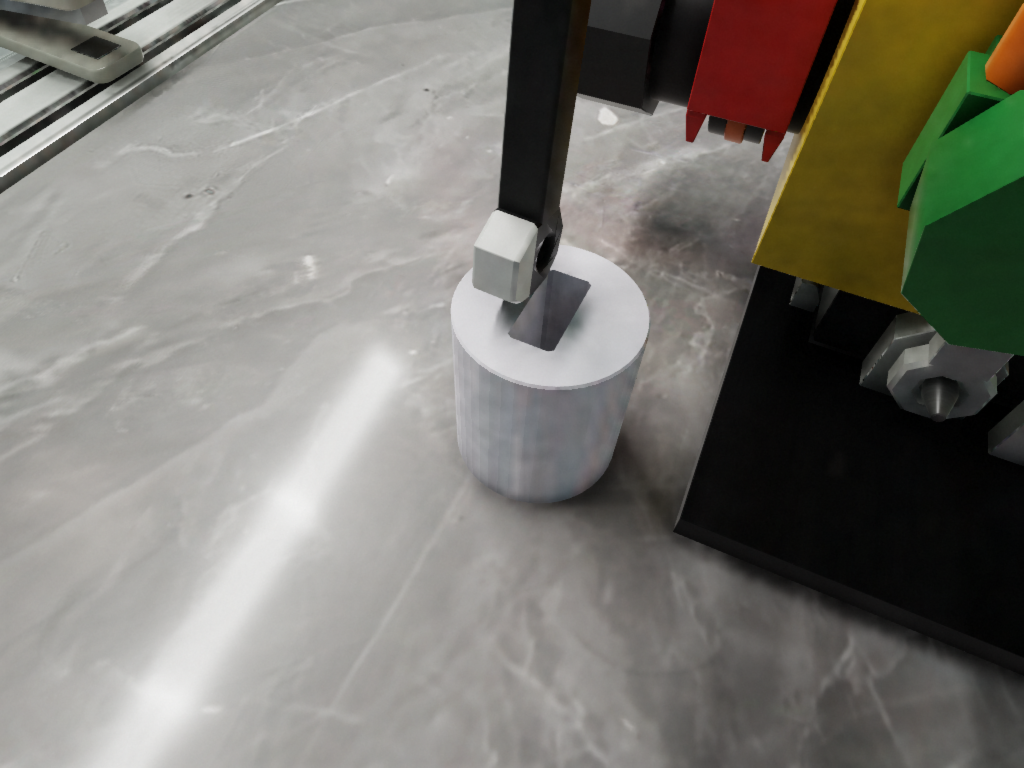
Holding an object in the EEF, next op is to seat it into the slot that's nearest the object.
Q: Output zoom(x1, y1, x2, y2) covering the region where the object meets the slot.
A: zoom(290, 0, 730, 440)
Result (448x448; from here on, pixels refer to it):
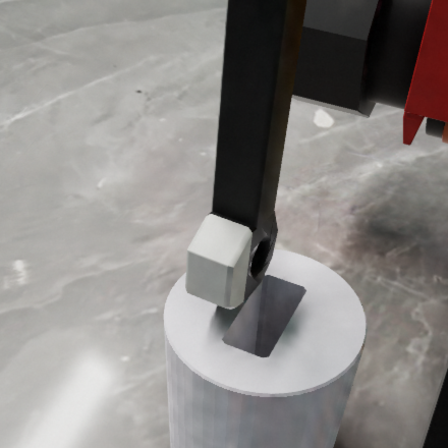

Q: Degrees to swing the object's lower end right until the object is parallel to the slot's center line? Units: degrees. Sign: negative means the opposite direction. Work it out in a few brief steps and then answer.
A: Lower end at [229, 289]
50 mm back along its center line: [257, 40]
If it were straight, that would be at [243, 52]
The difference has a component of 12.0 px right
At about 6.37 px/mm, that's 12.0 / 6.37 = 1.9 mm
Its back end leans asin(1.9 / 50) = 2° that way, so its lower end points left
Answer: 2

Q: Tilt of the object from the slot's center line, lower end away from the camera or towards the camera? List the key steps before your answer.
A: Lower end at [229, 289]
50 mm back along its center line: [257, 40]
If it were straight, that would be at [243, 52]
The difference has a component of 14.8 px away from the camera
At about 3.04 px/mm, that's 14.8 / 3.04 = 4.9 mm
Its back end leans asin(4.9 / 50) = 6° that way, so its lower end points towards the camera
Answer: Towards

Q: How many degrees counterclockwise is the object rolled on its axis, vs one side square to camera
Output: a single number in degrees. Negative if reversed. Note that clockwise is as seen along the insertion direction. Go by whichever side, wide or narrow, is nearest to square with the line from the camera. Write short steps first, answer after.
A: Across its lower end, its midline runs from [209, 281] to [250, 297]
Square to the camera, that would run from [206, 286] to [253, 291]
So it's rolled about 23° clockwise
Answer: -23

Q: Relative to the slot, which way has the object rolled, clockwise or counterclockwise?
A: Clockwise

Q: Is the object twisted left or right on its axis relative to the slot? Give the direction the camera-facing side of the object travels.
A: Left

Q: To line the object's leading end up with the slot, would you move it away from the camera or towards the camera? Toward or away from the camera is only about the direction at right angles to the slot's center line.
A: Towards

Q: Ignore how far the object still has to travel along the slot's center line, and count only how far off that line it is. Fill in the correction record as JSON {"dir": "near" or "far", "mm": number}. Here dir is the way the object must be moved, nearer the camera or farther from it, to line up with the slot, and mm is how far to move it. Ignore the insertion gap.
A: {"dir": "near", "mm": 2.3}

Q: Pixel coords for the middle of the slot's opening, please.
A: [265, 314]

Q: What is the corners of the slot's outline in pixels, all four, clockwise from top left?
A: [264, 273], [308, 288], [267, 359], [220, 341]

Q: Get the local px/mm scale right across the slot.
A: 4.6

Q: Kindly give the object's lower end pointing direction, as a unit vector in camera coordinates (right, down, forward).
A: [-0.08, 0.68, 0.73]

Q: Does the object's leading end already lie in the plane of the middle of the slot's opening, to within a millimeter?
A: No

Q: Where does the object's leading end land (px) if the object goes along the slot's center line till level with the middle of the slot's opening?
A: [229, 303]

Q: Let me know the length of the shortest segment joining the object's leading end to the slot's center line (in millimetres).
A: 8.5

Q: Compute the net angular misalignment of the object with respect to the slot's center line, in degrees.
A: 6
